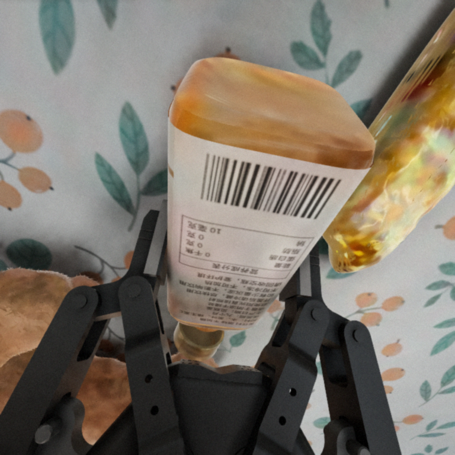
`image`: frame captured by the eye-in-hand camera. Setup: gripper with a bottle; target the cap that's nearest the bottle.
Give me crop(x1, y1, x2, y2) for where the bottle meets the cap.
crop(140, 160, 390, 410)
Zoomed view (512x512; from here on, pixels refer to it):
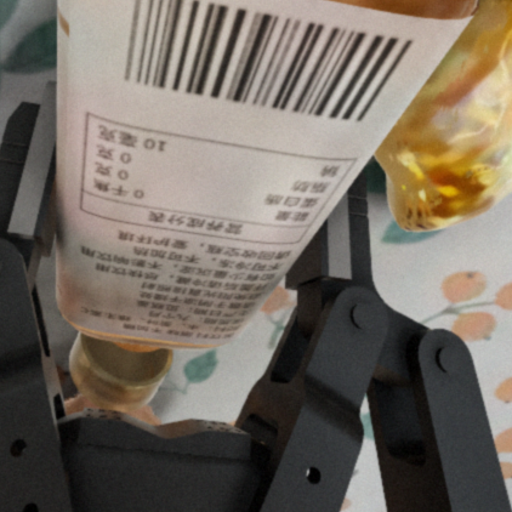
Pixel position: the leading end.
(141, 306)
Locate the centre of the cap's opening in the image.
(127, 341)
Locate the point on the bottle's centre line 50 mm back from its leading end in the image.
(161, 239)
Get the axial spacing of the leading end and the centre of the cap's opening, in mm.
22 mm
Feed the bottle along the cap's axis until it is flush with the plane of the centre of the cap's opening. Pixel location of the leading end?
(122, 342)
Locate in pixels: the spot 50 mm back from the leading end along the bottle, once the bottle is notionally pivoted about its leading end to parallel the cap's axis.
(190, 206)
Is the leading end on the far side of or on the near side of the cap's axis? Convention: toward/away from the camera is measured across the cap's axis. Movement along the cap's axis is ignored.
near side
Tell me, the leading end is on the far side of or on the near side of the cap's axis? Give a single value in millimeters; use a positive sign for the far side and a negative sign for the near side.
-2
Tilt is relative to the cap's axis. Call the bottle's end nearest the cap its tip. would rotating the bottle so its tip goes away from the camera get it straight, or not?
no
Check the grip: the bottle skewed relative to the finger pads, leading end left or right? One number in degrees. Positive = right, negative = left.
0
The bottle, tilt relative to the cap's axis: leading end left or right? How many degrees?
right, 4°
